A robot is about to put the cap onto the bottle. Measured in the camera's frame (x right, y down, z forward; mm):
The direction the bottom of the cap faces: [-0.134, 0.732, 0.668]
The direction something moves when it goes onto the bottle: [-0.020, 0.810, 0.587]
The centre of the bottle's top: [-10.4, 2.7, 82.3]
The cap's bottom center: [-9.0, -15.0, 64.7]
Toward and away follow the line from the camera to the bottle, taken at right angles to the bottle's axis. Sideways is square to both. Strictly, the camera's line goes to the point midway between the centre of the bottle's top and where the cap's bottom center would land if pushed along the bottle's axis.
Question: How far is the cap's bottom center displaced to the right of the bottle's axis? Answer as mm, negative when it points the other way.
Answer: 0.4
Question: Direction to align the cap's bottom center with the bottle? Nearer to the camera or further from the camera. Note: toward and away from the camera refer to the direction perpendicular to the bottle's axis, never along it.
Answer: further
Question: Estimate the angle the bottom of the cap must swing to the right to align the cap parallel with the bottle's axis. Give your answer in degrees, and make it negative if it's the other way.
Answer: 6
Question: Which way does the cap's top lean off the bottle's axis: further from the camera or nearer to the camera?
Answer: nearer
